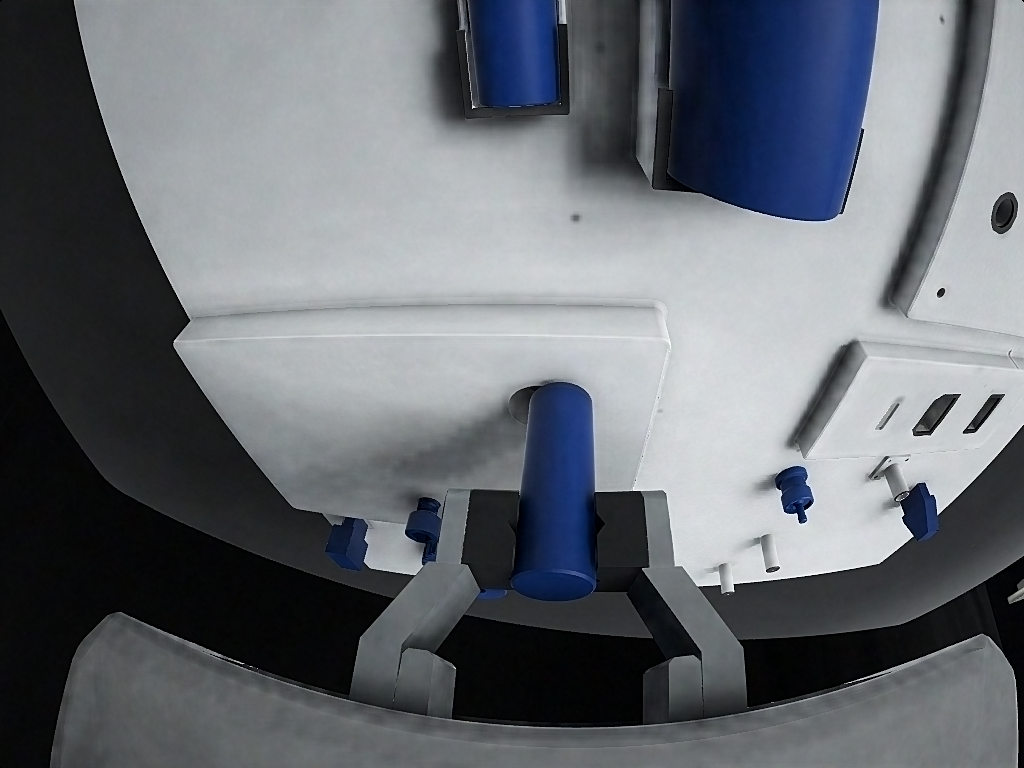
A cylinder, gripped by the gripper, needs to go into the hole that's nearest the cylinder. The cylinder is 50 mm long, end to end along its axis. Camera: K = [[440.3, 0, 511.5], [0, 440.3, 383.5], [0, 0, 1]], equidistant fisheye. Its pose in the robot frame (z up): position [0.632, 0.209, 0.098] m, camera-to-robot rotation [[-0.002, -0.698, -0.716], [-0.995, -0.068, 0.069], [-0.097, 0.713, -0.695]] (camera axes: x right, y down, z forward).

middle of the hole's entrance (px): (539, 408)
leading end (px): (561, 404)
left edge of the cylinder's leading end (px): (529, 402)
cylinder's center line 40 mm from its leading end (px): (555, 543)
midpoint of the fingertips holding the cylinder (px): (556, 497)
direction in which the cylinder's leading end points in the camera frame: [0.10, -0.67, 0.74]
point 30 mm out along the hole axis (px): (532, 506)
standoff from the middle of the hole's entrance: 1.8 mm
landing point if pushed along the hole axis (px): (561, 399)

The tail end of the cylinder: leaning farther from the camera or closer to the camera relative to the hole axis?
closer

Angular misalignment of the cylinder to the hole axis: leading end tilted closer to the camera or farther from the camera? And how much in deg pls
farther, 3.7 degrees

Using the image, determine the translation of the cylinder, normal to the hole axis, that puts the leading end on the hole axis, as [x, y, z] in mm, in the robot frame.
[-4.2, 5.5, 0.0]

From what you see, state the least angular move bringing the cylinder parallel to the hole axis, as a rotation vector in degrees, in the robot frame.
[0, -4, 0]

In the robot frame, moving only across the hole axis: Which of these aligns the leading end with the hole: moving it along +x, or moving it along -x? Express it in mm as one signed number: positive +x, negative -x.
-4.2

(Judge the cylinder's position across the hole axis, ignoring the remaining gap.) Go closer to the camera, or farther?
Farther.

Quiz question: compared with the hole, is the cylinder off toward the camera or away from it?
Toward it

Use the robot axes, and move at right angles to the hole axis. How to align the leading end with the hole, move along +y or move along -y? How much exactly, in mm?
+y, 5.5 mm
